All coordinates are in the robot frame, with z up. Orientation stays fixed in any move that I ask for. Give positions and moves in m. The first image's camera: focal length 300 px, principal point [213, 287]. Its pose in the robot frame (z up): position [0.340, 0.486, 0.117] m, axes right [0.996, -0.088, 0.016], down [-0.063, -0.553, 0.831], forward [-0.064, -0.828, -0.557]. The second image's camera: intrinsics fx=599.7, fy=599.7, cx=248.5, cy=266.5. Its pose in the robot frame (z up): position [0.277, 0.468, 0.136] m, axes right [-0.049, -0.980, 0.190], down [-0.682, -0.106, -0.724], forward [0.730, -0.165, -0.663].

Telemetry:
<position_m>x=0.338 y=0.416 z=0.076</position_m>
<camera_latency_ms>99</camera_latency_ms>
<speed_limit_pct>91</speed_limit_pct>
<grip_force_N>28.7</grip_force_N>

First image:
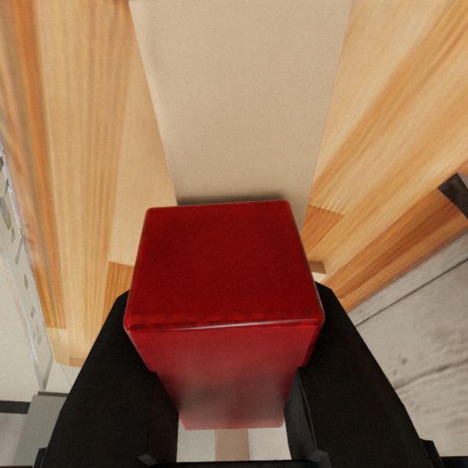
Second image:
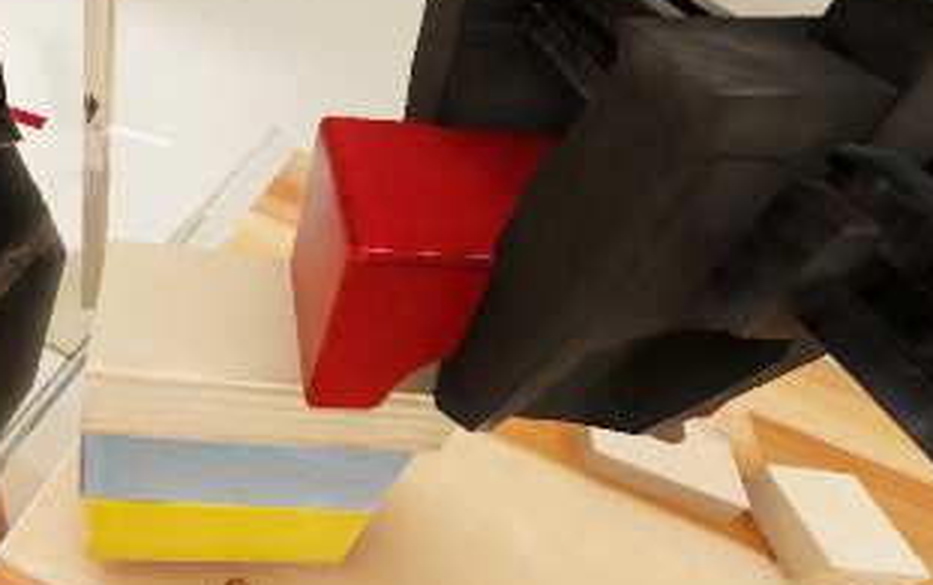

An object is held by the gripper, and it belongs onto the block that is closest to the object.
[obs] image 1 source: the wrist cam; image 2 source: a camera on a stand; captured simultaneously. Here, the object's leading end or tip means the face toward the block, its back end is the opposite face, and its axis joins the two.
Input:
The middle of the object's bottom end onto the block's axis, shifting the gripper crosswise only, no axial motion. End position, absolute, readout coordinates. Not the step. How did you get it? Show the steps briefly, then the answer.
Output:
Now at x=0.338 y=0.416 z=0.076
Move by x=0.006 y=0.031 z=0.000
x: 0.338 + 0.006 = 0.344
y: 0.416 + 0.031 = 0.447
z: 0.076 + 0.000 = 0.076
So: x=0.344 y=0.447 z=0.076

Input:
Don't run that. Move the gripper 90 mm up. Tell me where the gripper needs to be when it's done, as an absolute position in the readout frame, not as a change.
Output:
x=0.338 y=0.416 z=0.166
